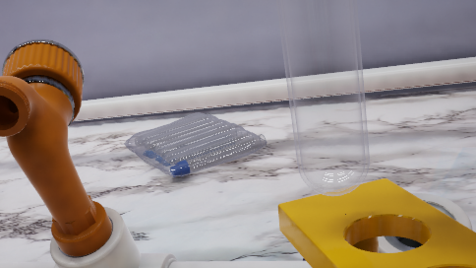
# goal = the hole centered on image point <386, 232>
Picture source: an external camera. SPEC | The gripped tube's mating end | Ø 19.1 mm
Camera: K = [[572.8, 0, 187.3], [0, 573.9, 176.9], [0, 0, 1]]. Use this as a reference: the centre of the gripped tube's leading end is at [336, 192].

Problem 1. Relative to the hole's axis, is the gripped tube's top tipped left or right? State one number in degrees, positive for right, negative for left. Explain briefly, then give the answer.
Lower end at [336, 192]
50 mm back along its center line: [317, 13]
If it were straight, that would be at [320, 12]
The difference has a component of 3.0 px left
At about 4.07 px/mm, that's 3.0 / 4.07 = 0.7 mm
Its top leans asin(0.7 / 50) = 1° that way, so its lower end points right
Final answer: -1

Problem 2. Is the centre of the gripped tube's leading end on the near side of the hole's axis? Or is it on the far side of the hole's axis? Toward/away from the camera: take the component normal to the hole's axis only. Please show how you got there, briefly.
Lower end at [336, 192], hole at [386, 232]
Gap along the axis ≈ 9.5 mm
Pushed straight in, it lands at [338, 223]
Its miss has a component of 11.6 px to the far side
Scale that way ≈ 1.62 px/mm
Offset = 11.6 / 1.62 = 7.2 mm
Final answer: far side

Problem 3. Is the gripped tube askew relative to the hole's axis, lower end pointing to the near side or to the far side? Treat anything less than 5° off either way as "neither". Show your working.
If it were straight, the gripped tube would be seen about 66° from end-on
It's seen about 65° from end-on
Its top leans 66 - 65 = 1° to the near side, so its lower end points to the far side
Final answer: neither
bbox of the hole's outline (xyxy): [345, 214, 430, 252]
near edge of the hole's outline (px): [389, 252]
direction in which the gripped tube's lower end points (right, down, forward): [0.19, 0.92, 0.36]
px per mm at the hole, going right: 3.9
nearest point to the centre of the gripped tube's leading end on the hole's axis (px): [384, 200]
